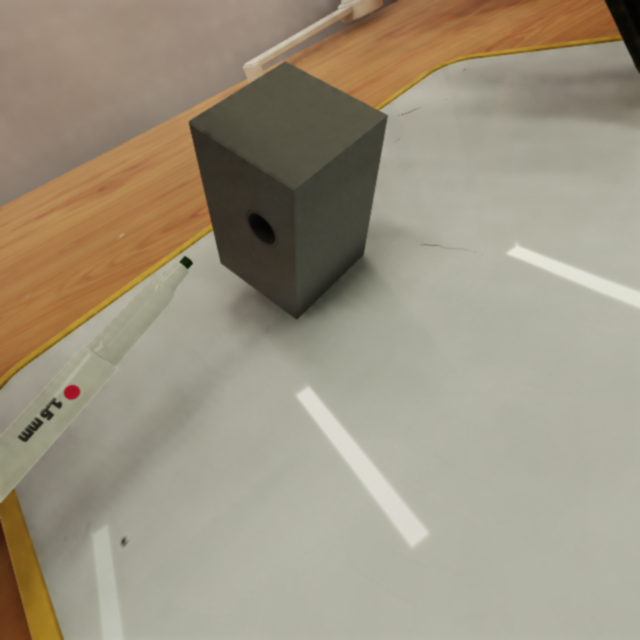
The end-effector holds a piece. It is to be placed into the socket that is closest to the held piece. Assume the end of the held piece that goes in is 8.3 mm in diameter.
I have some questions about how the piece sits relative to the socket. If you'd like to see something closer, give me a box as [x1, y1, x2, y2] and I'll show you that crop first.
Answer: [10, 80, 290, 360]
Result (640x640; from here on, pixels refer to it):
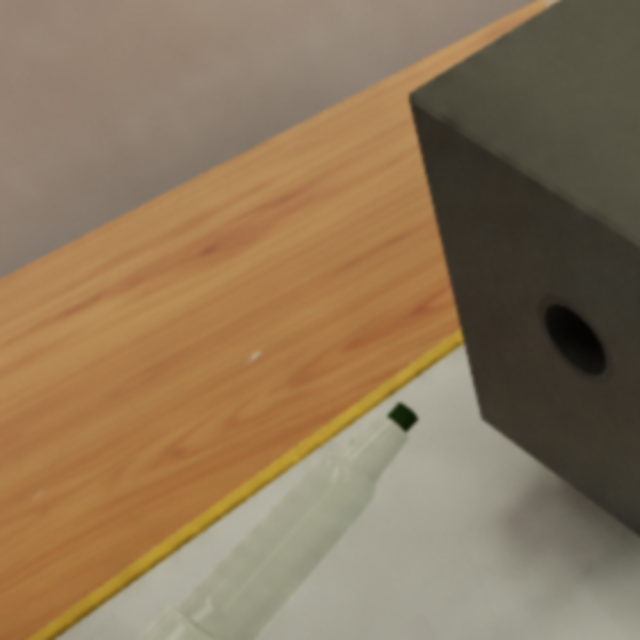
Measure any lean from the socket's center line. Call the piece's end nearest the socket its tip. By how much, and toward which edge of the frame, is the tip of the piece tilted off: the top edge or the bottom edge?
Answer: 9° toward the top edge
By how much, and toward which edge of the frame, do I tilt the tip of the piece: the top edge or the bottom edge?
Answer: 9° toward the bottom edge
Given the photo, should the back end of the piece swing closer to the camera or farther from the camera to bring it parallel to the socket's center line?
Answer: closer
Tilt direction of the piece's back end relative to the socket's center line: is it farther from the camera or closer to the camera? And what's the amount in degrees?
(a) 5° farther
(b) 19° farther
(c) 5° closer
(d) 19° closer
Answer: a
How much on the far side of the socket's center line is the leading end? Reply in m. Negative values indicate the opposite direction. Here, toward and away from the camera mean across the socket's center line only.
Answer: -0.0026
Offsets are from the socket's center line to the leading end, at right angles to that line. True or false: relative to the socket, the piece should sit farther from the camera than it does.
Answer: True
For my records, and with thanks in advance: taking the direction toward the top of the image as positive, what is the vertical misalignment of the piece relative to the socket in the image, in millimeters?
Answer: +5.8 mm
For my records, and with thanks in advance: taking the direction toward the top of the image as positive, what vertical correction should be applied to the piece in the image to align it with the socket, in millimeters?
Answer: -5.8 mm
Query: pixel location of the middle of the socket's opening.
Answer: [575, 340]
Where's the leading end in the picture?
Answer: [408, 411]
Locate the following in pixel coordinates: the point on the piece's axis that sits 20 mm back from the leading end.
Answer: [290, 542]
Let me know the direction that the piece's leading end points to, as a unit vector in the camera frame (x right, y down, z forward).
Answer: [0.57, -0.76, 0.29]
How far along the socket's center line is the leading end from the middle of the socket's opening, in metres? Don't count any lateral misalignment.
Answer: 0.0240 m
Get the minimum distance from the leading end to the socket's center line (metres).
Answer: 0.0063
